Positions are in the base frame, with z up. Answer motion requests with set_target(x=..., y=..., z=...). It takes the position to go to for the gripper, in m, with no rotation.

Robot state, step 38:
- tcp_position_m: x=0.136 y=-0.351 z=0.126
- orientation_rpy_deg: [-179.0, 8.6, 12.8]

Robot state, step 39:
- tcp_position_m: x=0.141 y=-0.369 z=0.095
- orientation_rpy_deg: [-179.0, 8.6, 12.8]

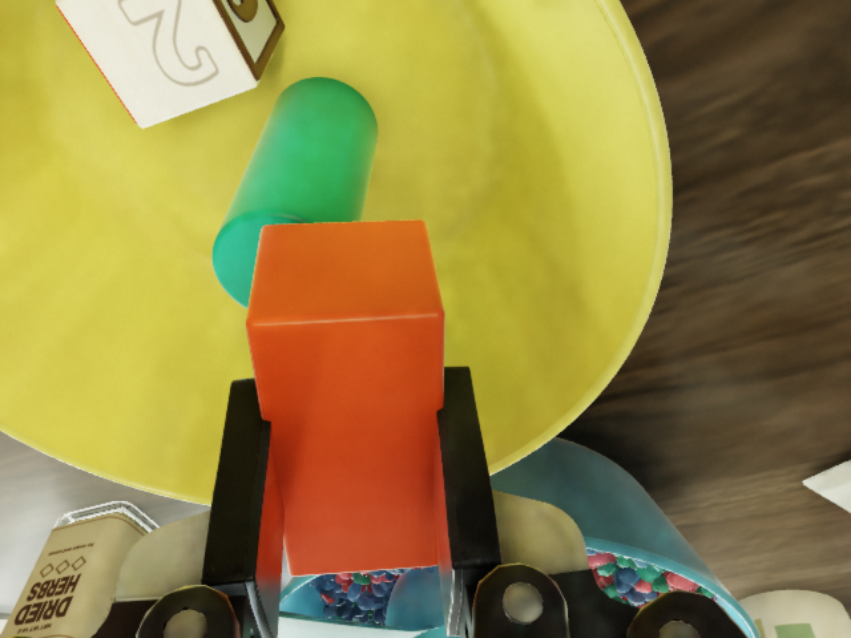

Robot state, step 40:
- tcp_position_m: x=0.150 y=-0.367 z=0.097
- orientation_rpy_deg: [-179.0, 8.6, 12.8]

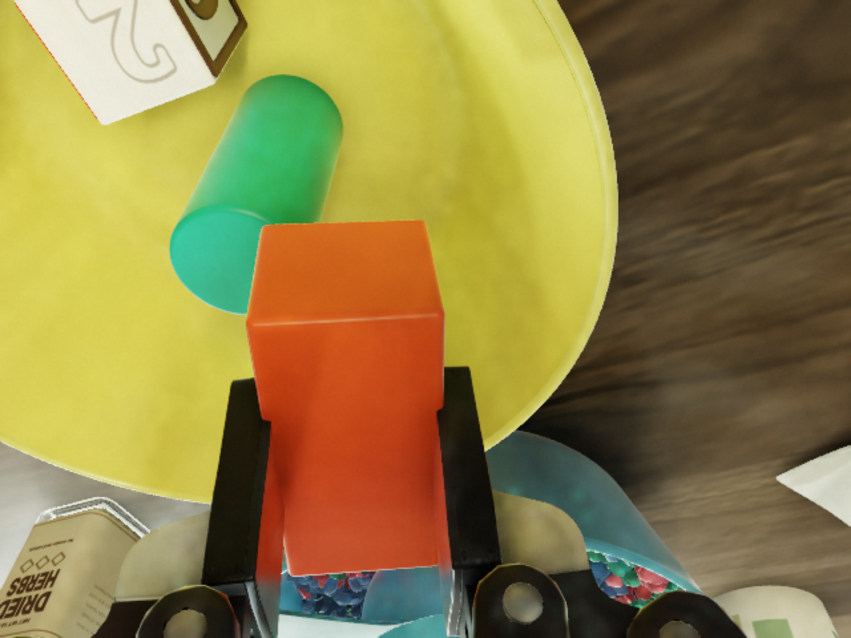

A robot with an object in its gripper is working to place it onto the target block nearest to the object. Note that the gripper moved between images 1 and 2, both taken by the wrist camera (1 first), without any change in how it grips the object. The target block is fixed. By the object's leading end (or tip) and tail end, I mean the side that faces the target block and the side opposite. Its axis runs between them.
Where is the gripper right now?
x=0.150 y=-0.367 z=0.097

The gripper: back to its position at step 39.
set_target(x=0.141, y=-0.369, z=0.095)
